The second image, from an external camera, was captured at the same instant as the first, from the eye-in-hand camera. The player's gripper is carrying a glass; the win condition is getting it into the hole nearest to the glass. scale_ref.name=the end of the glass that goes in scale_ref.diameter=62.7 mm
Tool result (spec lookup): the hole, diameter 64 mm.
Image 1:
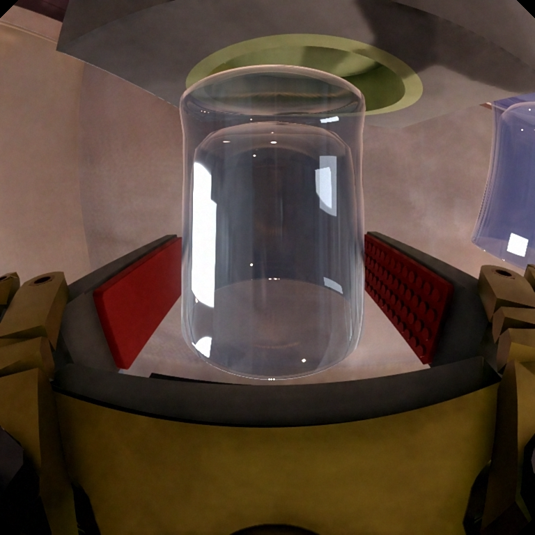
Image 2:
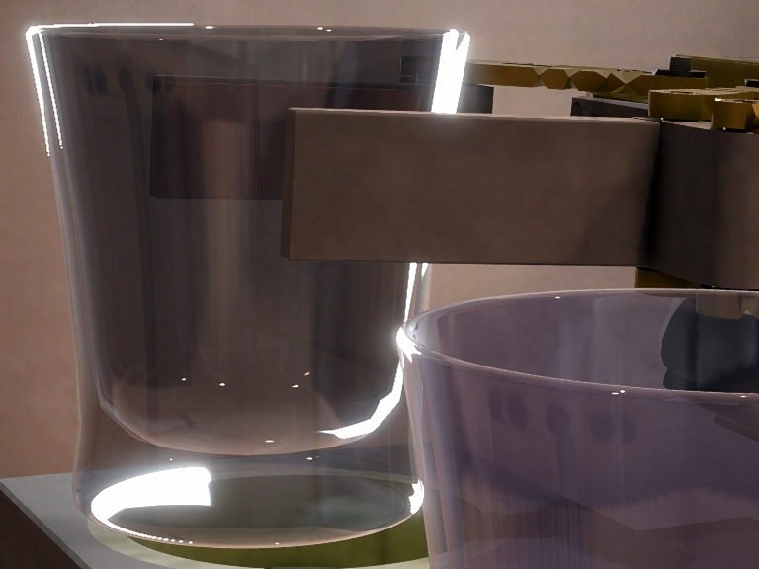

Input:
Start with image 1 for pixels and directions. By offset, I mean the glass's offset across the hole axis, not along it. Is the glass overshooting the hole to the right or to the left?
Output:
left
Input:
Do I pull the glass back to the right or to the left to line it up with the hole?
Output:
right
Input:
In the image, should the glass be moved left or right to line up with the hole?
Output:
Right
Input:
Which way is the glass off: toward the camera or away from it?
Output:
Away from the camera, 5.9 mm.
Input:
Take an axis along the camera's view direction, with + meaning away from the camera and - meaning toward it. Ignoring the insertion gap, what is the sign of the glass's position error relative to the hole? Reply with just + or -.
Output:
+
